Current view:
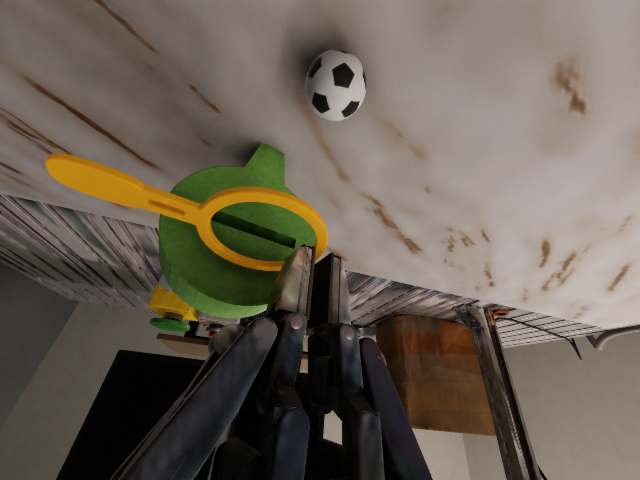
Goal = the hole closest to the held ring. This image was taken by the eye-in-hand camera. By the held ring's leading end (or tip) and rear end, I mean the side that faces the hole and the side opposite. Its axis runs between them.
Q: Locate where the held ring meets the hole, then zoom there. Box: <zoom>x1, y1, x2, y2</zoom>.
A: <zoom>100, 110, 350, 360</zoom>
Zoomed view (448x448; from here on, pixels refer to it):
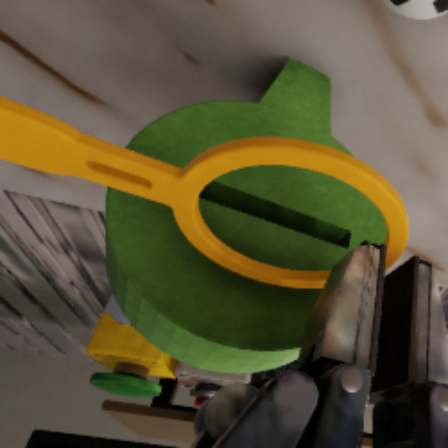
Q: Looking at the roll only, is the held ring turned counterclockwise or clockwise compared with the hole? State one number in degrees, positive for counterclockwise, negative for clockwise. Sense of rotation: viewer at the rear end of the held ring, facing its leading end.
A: 1
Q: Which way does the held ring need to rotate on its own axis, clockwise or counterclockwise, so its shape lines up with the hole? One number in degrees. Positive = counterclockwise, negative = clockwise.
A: -1
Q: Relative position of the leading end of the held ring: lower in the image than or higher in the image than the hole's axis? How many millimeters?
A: lower, 26 mm
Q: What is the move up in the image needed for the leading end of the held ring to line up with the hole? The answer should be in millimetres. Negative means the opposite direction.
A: 26
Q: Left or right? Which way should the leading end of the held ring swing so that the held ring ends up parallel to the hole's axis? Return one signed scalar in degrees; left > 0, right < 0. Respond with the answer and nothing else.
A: -1
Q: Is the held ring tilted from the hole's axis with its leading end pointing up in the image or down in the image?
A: down
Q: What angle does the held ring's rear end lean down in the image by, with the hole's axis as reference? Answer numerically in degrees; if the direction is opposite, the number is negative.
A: -5
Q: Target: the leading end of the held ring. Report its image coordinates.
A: [261, 276]
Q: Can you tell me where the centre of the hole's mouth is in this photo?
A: [269, 211]
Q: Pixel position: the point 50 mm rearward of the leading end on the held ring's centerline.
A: [322, 187]
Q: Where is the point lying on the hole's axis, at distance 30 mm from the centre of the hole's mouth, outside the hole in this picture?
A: [297, 165]
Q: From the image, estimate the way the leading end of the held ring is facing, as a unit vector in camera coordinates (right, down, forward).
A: [-0.50, 0.50, 0.71]
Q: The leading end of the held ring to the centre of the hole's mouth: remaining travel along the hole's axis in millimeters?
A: 3 mm
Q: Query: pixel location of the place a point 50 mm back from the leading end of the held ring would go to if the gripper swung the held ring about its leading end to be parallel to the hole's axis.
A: [317, 201]
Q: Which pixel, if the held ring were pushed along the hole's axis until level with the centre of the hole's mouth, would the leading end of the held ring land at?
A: [259, 280]
